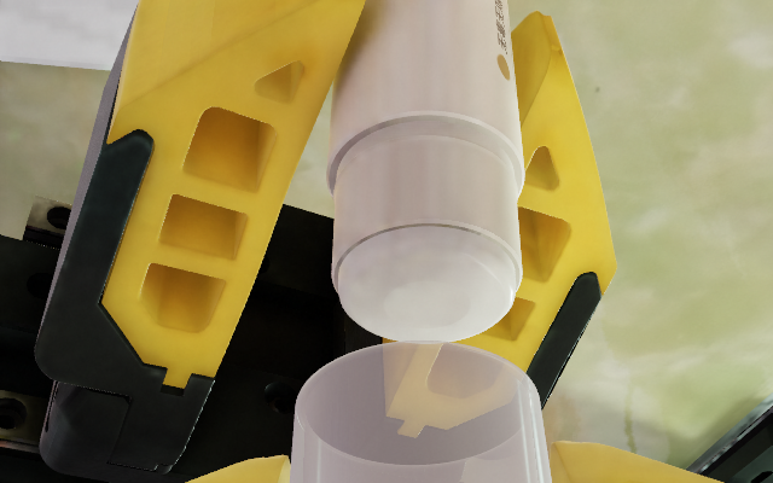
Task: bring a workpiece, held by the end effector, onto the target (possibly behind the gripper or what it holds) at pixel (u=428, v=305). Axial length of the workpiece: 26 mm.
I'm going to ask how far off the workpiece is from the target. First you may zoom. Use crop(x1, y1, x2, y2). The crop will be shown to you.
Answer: crop(220, 113, 590, 483)
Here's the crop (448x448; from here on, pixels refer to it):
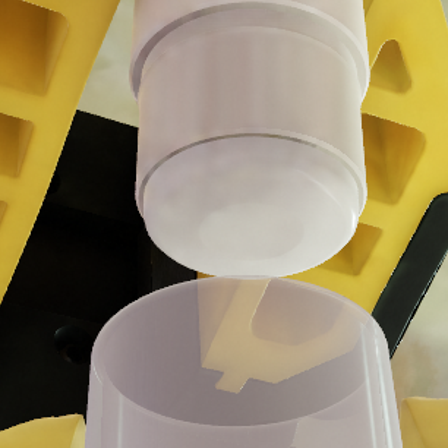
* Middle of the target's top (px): (253, 233)
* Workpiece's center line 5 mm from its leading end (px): (241, 410)
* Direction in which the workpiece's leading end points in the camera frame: [-0.01, -0.75, 0.66]
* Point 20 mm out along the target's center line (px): (261, 432)
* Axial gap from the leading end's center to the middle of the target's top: 1.41 cm
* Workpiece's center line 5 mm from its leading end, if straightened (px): (240, 413)
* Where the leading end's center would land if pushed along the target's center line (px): (235, 222)

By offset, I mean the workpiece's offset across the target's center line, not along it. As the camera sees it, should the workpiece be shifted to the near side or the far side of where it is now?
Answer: the far side

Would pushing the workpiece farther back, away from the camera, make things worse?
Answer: No

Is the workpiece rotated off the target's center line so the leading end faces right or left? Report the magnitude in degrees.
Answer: 0°

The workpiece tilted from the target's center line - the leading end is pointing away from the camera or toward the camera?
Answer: Away

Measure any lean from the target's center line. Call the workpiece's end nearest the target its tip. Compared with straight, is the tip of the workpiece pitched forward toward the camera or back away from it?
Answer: The tip is pitched back away from the camera.
